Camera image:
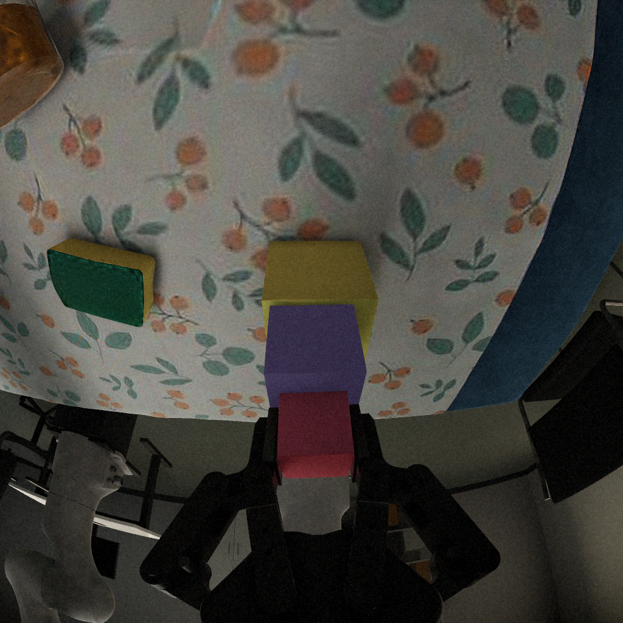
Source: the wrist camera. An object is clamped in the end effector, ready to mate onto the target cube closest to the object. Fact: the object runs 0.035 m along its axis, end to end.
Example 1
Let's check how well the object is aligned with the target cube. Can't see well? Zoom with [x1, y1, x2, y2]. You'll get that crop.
[210, 310, 410, 510]
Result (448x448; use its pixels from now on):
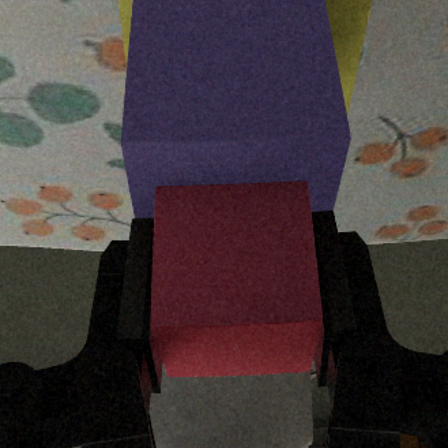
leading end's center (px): (233, 220)
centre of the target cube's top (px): (234, 202)
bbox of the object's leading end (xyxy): [155, 179, 307, 254]
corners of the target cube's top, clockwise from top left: (119, 142), (352, 137), (325, 246), (140, 251)
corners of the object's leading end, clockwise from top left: (155, 185), (307, 179), (299, 249), (169, 254)
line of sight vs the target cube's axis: 58.8°
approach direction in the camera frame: [-0.03, -0.68, 0.74]
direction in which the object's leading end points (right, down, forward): [-0.03, -0.67, 0.74]
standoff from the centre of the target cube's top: 3 mm
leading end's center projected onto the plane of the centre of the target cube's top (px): (232, 211)
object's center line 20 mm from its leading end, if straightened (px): (236, 294)

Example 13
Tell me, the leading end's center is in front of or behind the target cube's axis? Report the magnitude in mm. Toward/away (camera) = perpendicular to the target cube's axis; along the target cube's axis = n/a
behind, 4 mm

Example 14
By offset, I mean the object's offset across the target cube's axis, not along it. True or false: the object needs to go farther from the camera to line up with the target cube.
False

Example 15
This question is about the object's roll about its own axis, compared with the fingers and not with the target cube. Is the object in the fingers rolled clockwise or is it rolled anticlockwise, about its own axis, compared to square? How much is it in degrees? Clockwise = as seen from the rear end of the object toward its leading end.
clockwise, 0.2°

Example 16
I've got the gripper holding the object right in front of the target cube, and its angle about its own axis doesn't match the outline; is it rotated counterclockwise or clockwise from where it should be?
It's rotated 2.0° counterclockwise from where it should be.

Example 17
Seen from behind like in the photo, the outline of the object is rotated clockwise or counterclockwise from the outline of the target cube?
counterclockwise

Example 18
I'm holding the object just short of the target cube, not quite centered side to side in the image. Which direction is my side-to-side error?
Leftward.

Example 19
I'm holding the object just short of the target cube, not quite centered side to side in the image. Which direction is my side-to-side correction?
Rightward.
